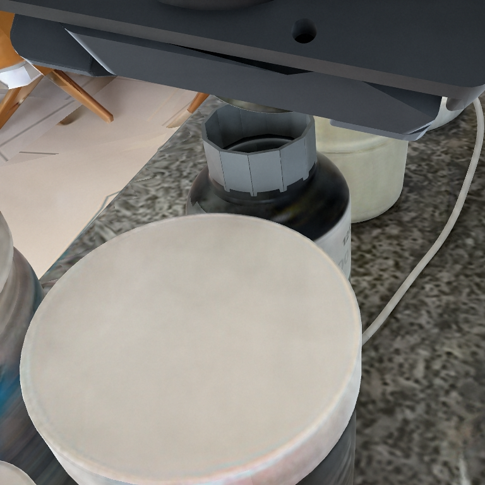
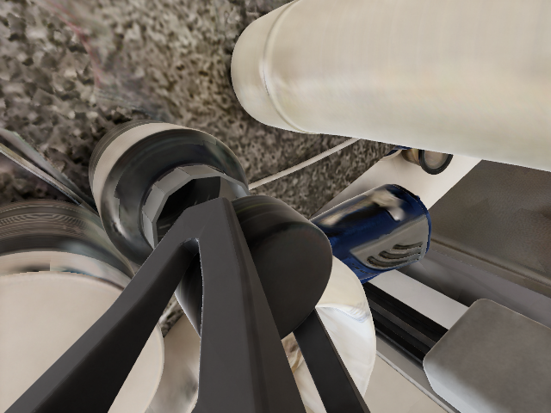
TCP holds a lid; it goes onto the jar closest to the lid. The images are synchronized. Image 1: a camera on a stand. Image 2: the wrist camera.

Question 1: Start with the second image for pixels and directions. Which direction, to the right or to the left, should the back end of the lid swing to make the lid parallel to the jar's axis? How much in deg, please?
4.4 degrees left
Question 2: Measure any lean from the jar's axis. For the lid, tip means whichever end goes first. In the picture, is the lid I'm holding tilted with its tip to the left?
Yes
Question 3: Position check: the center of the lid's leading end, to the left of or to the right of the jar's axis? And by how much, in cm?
0.32 cm right
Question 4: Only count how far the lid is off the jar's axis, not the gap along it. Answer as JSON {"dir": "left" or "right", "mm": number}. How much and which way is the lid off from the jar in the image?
{"dir": "right", "mm": 3.2}
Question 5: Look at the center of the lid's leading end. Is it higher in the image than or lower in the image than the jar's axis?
Lower
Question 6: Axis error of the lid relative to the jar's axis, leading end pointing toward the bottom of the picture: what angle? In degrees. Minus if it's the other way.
-12.1
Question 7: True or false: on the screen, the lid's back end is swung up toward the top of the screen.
False
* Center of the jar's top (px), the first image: (256, 122)
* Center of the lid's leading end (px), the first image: (266, 71)
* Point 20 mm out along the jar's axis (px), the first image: (249, 70)
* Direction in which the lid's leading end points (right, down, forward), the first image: [-0.06, 0.64, 0.76]
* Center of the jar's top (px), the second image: (208, 227)
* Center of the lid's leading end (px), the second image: (239, 257)
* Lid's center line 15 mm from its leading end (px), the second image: (263, 284)
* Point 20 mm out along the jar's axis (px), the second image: (230, 245)
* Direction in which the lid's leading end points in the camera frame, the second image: [-0.55, -0.44, 0.71]
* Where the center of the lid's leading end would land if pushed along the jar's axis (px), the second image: (217, 238)
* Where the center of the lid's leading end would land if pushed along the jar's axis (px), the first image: (272, 123)
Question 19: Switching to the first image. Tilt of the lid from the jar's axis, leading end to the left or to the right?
Left
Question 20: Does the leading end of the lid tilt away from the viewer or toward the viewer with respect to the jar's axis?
Away
